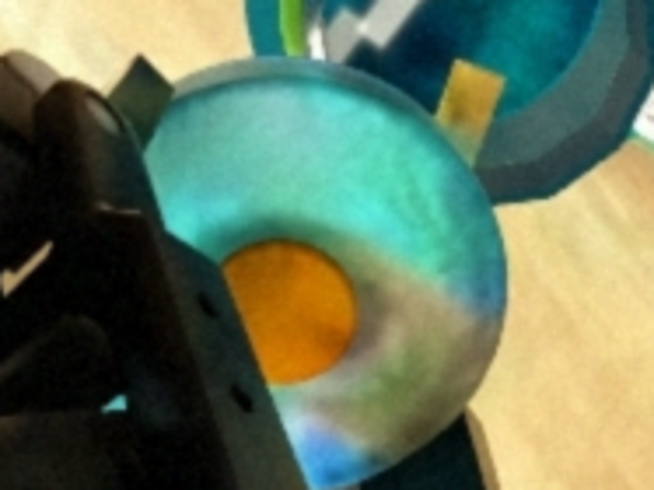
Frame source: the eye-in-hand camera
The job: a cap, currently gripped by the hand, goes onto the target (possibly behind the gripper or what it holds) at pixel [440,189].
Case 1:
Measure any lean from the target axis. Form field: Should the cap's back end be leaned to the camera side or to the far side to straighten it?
The back end should be leaned 3° to the far side.
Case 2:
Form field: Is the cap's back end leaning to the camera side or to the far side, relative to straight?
The back end leans 3° to the camera side.
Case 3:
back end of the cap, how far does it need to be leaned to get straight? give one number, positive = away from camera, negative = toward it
+3°
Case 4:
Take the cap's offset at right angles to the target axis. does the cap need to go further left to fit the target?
no
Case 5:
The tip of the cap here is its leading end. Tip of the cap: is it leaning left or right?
Left.
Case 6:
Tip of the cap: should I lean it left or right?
Right.
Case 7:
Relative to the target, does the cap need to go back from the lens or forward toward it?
Forward toward the lens, 6.1 mm.
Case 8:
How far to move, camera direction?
6.1 mm toward the camera.
